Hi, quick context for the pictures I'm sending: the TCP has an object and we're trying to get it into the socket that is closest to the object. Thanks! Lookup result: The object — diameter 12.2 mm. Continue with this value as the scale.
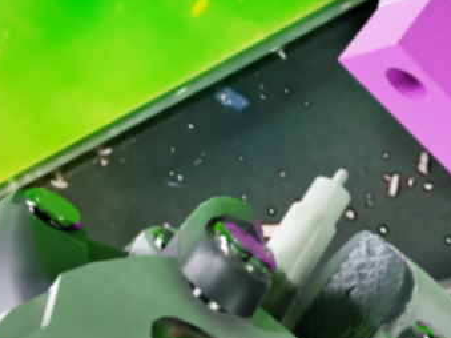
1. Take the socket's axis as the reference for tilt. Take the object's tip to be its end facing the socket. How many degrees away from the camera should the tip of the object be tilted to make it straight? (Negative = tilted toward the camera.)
-8°
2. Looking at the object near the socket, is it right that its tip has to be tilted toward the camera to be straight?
Yes
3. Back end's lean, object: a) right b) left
a
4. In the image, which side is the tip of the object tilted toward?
Left
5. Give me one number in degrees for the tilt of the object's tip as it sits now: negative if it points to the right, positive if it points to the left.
+4°
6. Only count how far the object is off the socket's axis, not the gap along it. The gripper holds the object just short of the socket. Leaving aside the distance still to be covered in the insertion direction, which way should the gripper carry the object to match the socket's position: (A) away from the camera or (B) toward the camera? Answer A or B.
B
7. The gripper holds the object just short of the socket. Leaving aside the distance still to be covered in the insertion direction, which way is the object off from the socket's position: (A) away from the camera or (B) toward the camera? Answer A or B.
A
